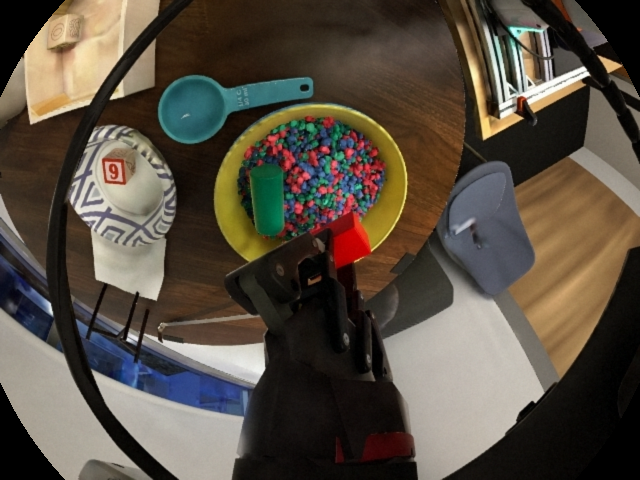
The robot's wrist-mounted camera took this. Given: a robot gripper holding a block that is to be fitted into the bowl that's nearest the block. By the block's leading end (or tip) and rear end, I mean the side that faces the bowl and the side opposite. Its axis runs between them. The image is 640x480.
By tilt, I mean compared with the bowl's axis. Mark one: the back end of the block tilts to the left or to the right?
left
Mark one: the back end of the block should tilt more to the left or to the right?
right
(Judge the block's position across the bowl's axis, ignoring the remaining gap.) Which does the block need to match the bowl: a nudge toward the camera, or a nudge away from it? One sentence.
It needs a nudge toward the camera.
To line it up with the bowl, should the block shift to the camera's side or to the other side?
the camera's side
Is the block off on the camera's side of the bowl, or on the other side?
the other side
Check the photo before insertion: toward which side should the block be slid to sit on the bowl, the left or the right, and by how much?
The left, 4.2 mm
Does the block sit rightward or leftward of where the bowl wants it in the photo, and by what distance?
Rightward, 4.2 mm
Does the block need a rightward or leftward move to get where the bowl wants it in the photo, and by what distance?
Leftward, 4.2 mm
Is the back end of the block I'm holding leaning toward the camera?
Yes.
